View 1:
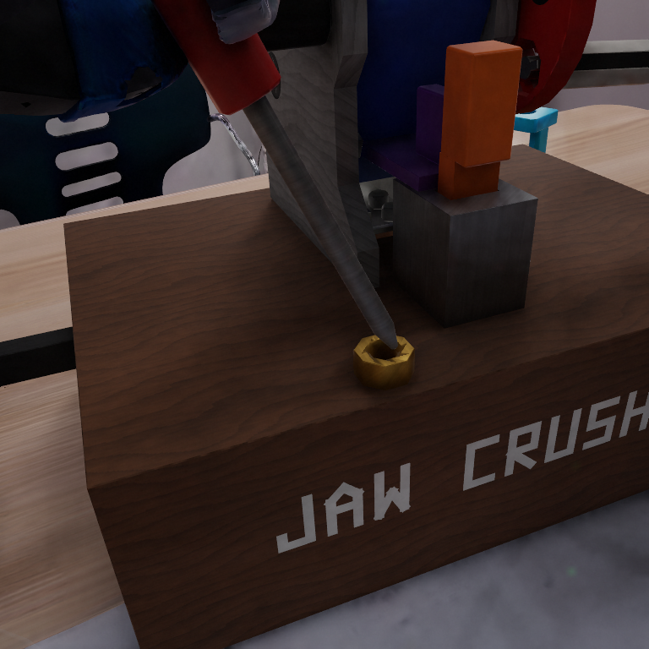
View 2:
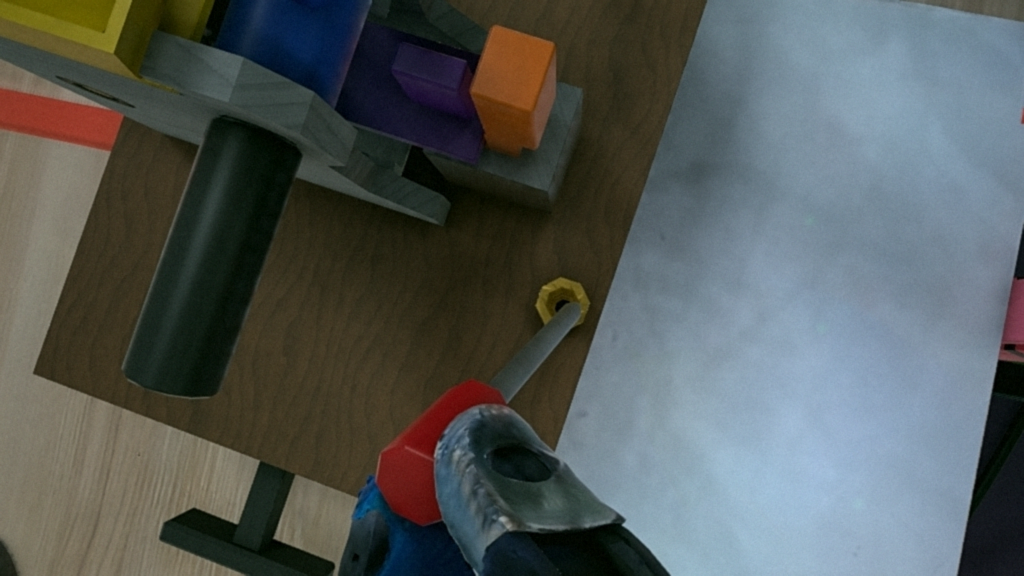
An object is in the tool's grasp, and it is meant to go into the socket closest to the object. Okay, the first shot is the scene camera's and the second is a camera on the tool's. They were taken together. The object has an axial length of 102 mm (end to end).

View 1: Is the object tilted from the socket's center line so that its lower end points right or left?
Right
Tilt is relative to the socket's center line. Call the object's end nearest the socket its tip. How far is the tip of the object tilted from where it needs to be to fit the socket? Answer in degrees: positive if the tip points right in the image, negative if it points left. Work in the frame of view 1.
+25.6°
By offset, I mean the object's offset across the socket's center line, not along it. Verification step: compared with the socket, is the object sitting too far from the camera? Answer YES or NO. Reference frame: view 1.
NO
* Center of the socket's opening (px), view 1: (383, 348)
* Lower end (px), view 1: (394, 347)
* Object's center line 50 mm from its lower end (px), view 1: (304, 191)
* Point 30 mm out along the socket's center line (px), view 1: (383, 251)
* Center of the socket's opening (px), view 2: (562, 304)
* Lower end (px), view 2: (577, 305)
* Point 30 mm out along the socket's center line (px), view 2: (561, 301)
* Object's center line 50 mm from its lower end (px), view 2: (520, 368)
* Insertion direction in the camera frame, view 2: [0.09, 0.05, 1.00]
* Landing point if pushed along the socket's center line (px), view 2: (577, 305)
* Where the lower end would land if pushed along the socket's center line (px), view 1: (394, 356)
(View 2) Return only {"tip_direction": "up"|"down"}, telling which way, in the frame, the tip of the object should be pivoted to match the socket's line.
{"tip_direction": "down"}
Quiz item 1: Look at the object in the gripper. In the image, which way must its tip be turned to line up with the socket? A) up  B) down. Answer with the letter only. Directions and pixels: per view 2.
B
